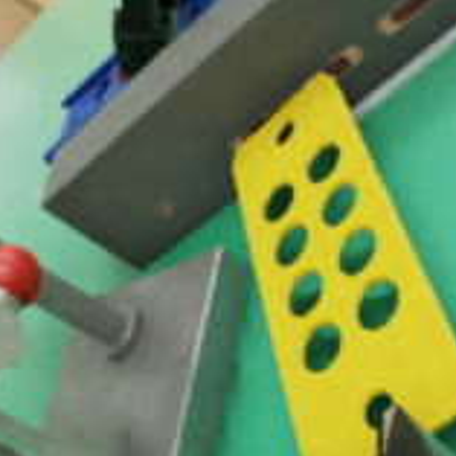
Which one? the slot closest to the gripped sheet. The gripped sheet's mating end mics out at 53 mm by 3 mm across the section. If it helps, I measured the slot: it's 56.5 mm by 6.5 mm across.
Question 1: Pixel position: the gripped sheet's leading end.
(278, 113)
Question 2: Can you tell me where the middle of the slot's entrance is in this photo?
(294, 102)
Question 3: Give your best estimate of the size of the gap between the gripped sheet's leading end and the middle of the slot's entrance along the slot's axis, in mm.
9.6
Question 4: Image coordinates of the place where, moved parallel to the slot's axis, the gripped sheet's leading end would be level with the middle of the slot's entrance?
(277, 98)
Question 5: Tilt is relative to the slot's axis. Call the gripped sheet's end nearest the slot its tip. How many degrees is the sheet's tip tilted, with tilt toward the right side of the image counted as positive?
-7°
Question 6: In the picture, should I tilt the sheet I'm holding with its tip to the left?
No
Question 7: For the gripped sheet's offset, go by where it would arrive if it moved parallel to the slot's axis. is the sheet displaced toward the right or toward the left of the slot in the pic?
toward the left
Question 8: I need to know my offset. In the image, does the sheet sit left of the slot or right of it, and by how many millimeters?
Left of it, 6.5 mm
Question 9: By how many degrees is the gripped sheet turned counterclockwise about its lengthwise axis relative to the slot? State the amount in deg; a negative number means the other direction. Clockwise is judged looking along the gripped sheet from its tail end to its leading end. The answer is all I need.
0
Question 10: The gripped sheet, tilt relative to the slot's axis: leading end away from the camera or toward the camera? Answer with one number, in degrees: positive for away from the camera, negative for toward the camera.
1
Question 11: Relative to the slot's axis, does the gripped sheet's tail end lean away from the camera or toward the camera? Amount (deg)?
1 degree toward
